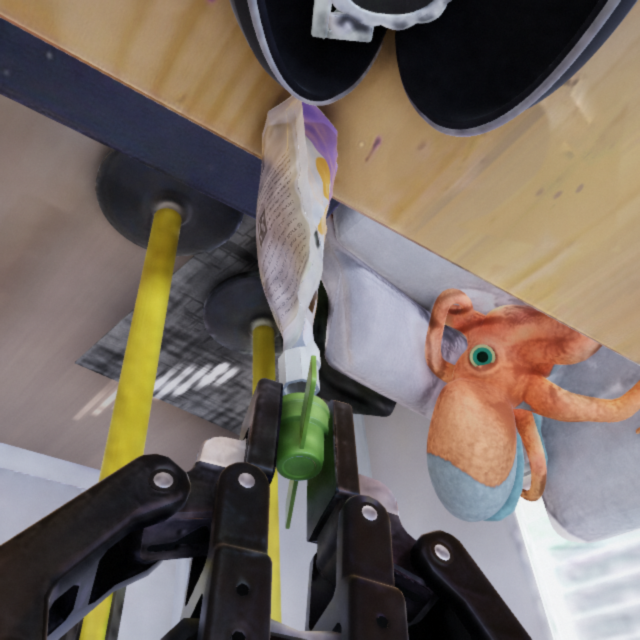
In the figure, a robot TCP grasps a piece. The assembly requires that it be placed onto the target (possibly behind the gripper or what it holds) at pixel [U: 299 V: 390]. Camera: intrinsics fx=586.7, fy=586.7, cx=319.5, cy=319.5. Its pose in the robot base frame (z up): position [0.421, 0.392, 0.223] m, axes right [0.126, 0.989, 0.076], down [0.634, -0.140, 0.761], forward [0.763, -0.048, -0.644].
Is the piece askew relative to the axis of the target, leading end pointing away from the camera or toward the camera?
Away
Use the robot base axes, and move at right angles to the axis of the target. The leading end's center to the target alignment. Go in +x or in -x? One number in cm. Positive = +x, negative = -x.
0.0
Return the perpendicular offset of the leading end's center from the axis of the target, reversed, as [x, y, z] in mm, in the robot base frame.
[-0.4, 0.7, 0.0]
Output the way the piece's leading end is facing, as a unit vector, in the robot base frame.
[0.18, 0.02, -0.98]
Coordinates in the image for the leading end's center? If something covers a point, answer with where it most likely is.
(299, 412)
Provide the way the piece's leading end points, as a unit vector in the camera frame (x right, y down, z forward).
[-0.04, -0.64, 0.77]
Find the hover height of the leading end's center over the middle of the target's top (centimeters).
0.8
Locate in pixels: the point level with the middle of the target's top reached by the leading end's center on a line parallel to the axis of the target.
(297, 391)
